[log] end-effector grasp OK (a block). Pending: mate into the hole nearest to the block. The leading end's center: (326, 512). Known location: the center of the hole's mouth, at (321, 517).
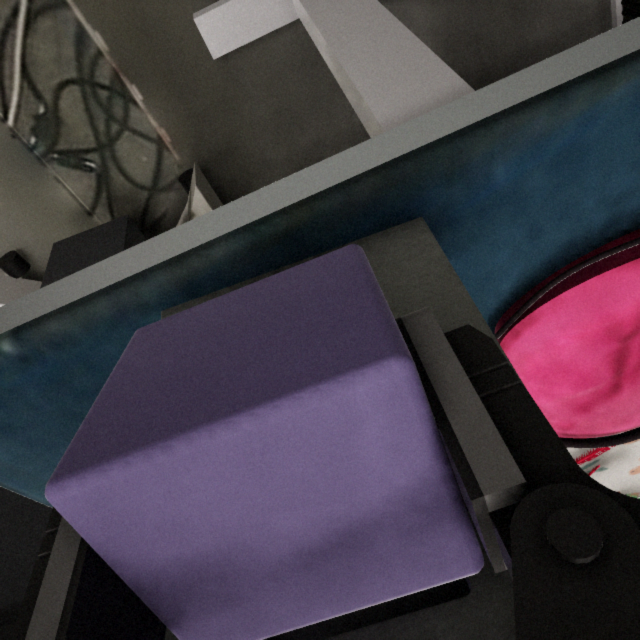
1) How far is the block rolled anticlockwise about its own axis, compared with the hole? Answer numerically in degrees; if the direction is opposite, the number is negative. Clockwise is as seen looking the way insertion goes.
-1

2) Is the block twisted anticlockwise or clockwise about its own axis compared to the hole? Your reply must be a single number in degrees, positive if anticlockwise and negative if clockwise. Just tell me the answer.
-1

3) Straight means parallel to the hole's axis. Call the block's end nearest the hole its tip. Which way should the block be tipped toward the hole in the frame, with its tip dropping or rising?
rising

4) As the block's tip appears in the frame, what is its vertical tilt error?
Tip tilted down

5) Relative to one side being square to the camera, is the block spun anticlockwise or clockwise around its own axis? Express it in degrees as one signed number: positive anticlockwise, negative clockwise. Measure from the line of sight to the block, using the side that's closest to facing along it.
-19

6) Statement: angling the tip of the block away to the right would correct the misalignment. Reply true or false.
false

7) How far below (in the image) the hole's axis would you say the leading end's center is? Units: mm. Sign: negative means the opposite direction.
+4.4

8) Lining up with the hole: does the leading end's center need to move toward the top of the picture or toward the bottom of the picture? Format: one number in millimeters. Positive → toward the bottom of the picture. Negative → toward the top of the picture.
-4.4

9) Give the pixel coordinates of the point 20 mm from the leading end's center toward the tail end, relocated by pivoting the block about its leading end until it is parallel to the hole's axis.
(297, 475)

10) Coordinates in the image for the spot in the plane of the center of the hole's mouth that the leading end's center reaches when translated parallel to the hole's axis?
(345, 534)
